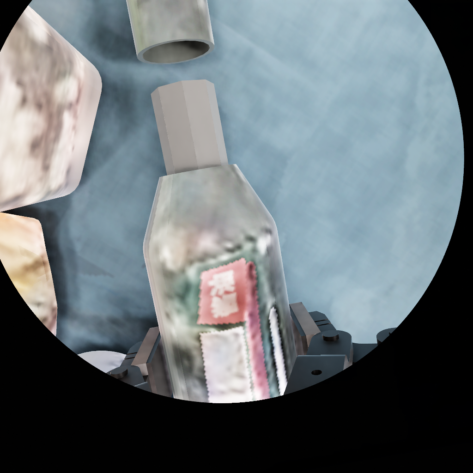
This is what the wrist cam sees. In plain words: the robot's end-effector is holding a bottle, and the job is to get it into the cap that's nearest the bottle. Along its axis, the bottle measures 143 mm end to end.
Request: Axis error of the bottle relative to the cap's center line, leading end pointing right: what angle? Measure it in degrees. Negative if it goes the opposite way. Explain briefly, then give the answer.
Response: Leading end at (182, 88)
50 mm back along its center line: (207, 227)
If it were straight, that would be at (207, 227)
The difference has a component of 0.7 px right
At about 2.7 px/mm, that's 0.7 / 2.7 = 0.3 mm
Its tail end leans asin(0.3 / 50) = 0° that way
Final answer: 0

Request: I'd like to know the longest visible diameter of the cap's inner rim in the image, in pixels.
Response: 68

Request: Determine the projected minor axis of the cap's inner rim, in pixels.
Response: 20

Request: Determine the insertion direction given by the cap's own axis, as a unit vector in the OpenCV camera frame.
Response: [-0.16, -0.97, -0.16]

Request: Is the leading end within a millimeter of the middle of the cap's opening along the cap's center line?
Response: No

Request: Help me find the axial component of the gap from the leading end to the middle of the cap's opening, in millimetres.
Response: 12.5

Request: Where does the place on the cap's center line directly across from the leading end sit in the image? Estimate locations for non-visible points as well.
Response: (182, 89)

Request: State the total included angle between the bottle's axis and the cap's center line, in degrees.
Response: 1
